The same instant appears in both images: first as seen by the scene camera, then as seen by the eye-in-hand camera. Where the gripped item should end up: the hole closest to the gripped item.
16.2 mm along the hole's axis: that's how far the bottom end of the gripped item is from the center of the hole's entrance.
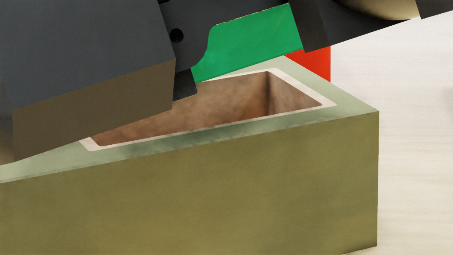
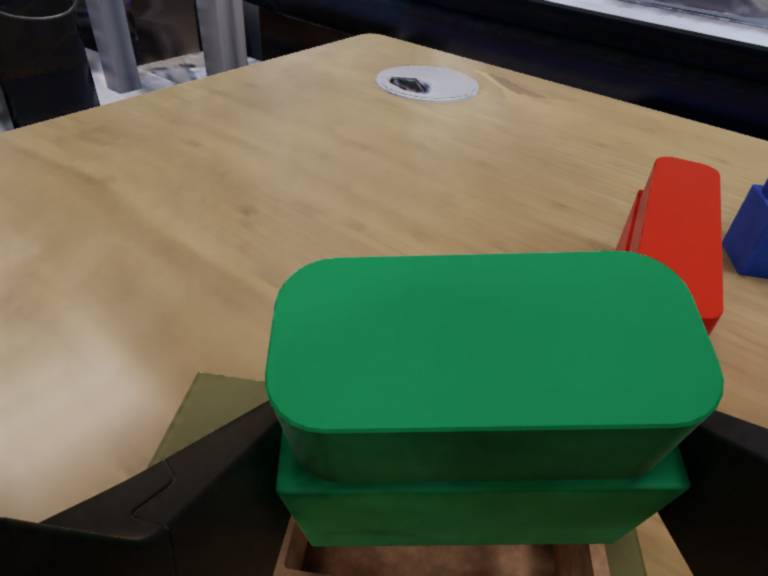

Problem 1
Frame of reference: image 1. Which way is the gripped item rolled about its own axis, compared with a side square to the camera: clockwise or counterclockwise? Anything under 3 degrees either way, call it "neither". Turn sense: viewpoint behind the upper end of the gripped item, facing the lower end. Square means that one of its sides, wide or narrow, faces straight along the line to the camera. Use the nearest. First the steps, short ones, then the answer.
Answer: Across its lower end, its midline runs from (90, 81) to (279, 22)
Square to the camera, that would run from (78, 48) to (298, 52)
So it's rolled about 31° counterclockwise
Final answer: Counterclockwise
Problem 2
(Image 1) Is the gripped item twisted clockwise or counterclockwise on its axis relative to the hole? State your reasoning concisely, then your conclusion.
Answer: Across its lower end, its midline runs from (90, 81) to (279, 22)
Matched to the hole, that would run from (84, 73) to (287, 28)
So it's rolled about 8° counterclockwise
Final answer: Counterclockwise
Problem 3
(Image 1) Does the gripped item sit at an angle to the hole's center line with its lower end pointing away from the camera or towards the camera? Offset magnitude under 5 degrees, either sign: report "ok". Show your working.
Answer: If it were straight, the gripped item would be seen about 73° from end-on
It's seen about 57° from end-on
Its upper end leans 73 - 57 = 16° towards the camera, so its lower end points away from the camera
Final answer: Away
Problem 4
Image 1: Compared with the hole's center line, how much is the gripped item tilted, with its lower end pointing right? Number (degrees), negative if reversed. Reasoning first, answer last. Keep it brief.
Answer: Lower end at (189, 50)
10 mm back along its center line: (189, 20)
If it were straight, that would be at (187, 16)
The difference has a component of 1.6 px right
At about 3.53 px/mm, that's 1.6 / 3.53 = 0.5 mm
Its upper end leans asin(0.5 / 10) = 3° that way, so its lower end points left
Final answer: -3
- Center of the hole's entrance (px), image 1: (190, 105)
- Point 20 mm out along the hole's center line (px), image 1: (188, 39)
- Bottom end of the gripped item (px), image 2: (456, 469)
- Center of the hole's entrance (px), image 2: (442, 513)
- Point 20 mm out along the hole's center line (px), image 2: (454, 465)
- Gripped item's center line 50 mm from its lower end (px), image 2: (479, 360)
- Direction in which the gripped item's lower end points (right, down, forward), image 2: [0.04, 0.59, 0.81]
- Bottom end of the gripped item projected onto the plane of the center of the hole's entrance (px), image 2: (446, 507)
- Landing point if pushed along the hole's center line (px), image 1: (191, 103)
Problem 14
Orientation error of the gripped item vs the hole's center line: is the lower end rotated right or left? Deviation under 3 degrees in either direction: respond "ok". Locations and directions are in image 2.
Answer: ok
